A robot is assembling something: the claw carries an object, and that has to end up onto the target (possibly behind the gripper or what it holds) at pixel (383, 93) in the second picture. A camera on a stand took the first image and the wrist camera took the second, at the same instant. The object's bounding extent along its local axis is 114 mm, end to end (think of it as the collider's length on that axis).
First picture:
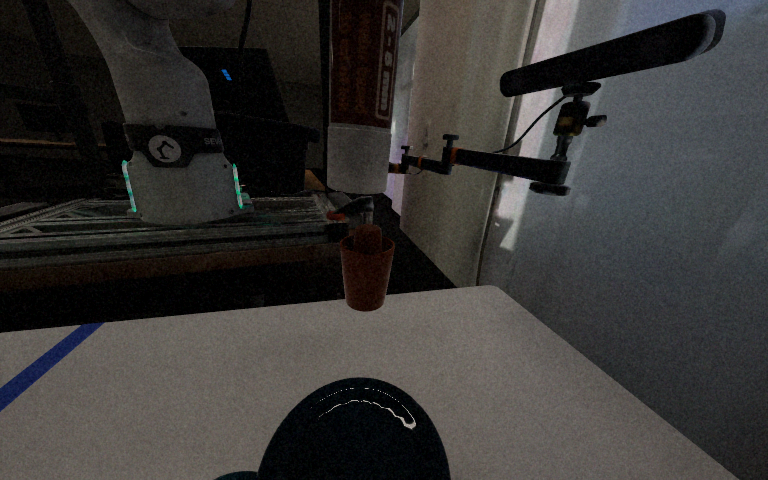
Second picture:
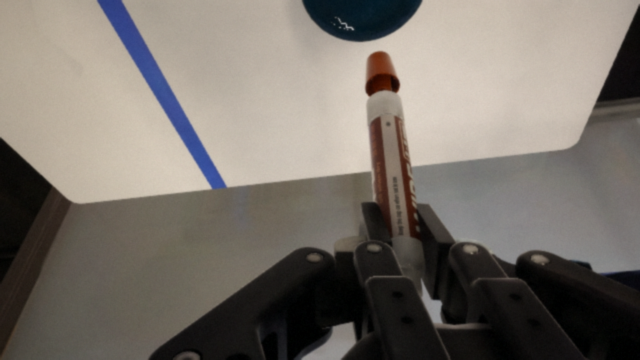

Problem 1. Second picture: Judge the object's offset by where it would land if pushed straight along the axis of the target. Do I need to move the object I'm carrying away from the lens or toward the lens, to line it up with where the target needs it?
I need to move it away from the lens.
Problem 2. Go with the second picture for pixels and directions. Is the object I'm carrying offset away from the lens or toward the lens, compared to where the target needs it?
It's offset toward the lens.
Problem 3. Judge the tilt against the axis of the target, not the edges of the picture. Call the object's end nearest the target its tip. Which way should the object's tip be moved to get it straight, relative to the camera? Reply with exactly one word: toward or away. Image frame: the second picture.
away
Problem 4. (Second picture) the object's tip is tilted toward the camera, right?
yes
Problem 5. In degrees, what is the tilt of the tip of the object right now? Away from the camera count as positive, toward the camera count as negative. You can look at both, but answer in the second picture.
-2°
